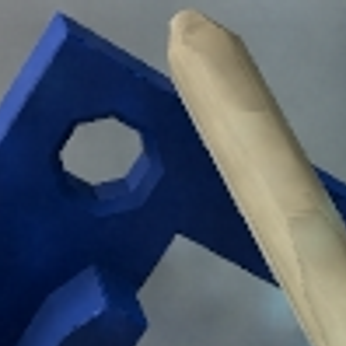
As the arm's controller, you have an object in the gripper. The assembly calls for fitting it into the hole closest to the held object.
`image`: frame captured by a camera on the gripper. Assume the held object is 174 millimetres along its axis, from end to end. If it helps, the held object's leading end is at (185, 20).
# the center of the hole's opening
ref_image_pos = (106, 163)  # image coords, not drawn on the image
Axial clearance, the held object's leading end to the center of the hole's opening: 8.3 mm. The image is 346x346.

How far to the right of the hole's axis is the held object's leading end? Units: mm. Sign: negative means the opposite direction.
14.8

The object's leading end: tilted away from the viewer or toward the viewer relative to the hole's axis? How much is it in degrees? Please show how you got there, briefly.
Leading end at (185, 20)
30 mm back along its center line: (295, 224)
If it were straight, that would be at (245, 119)
The difference has a component of 130.2 px away from the viewer
At about 9.63 px/mm, that's 130.2 / 9.63 = 13.5 mm
Its rear end leans asin(13.5 / 30) = 27° that way, so its leading end points toward the viewer
Final answer: 27° toward

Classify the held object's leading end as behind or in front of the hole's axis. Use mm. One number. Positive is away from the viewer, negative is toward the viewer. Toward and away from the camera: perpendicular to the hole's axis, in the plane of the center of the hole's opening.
-14.1

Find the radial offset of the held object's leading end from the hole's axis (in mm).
20.4
